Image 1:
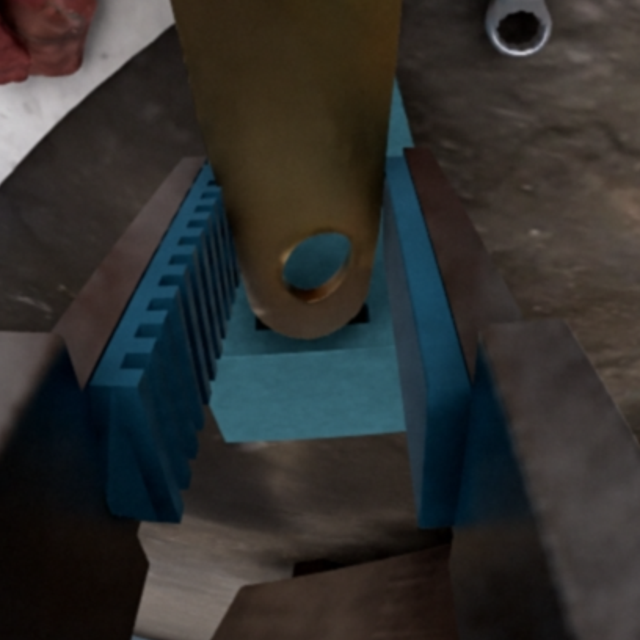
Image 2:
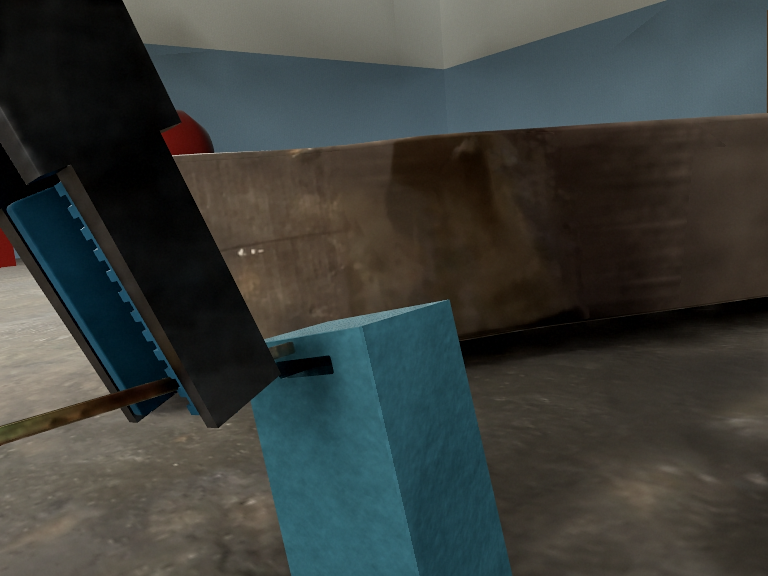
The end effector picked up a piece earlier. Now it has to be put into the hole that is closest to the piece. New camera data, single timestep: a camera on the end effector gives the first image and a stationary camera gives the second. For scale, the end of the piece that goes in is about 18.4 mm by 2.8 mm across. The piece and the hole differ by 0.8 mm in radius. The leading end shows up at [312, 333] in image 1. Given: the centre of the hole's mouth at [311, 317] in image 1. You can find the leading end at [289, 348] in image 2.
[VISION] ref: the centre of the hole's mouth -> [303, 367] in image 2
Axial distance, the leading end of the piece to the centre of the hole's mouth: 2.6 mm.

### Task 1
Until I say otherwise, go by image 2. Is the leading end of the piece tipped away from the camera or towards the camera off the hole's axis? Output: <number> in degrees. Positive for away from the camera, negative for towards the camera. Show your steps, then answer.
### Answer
Leading end at [289, 348]
50 mm back along its center line: [67, 415]
If it were straight, that would be at [69, 415]
The difference has a component of 1.7 px away from the camera
At about 2.22 px/mm, that's 1.7 / 2.22 = 0.8 mm
Its back end leans asin(0.8 / 50) = 1° that way, so its leading end points towards the camera
Answer: -1
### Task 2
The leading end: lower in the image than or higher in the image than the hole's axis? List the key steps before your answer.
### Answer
Leading end at [289, 348], hole at [303, 367]
Gap along the axis ≈ 2.6 mm
Pushed straight in, it lands at [298, 345]
Its miss has a component of 22.4 px up in the image
Scale that way ≈ 4.26 px/mm
Offset = 22.4 / 4.26 = 5.3 mm
Answer: higher
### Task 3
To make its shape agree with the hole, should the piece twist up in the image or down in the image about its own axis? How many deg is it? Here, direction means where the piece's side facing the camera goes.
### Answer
6 degrees down
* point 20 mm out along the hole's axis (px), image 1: [301, 237]
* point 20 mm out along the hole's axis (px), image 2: [233, 391]
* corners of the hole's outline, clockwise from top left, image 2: [275, 362], [330, 355], [334, 373], [279, 379]
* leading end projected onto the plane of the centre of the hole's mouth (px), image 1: [313, 341]
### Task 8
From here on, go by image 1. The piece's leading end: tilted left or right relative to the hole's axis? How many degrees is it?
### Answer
1 degree left
